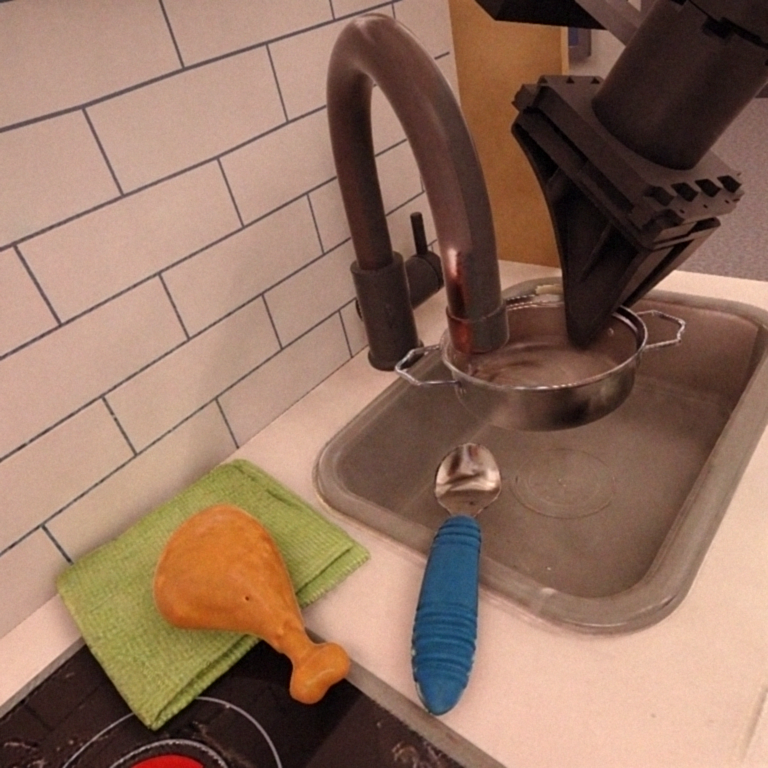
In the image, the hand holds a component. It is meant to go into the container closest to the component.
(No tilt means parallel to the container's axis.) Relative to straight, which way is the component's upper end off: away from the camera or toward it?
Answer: Its upper end is off away from the camera.
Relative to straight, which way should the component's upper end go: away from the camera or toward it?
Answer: Its upper end should go toward the camera.
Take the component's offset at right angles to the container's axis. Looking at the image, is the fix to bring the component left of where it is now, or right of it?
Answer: The fix is to bring it right.
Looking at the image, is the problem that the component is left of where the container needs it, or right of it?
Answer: It's left of it.
